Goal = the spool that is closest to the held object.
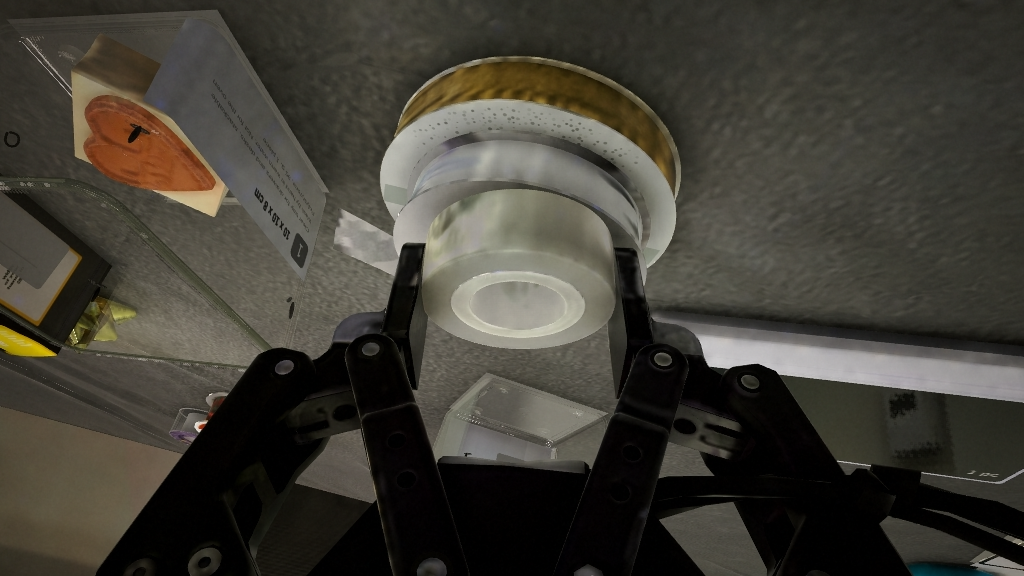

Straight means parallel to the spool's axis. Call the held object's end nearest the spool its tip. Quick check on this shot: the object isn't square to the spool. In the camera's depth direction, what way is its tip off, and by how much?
Away from the camera, 2°
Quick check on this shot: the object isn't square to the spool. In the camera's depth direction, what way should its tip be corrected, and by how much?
Toward the camera, 2°
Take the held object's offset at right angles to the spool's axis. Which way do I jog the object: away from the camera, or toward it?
away
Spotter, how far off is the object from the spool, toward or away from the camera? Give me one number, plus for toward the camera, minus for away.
+21.8 mm
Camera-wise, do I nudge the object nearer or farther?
farther
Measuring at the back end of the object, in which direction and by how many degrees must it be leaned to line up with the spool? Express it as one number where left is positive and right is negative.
+9°
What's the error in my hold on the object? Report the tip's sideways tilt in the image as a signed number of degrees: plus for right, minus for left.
-9°
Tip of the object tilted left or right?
Left
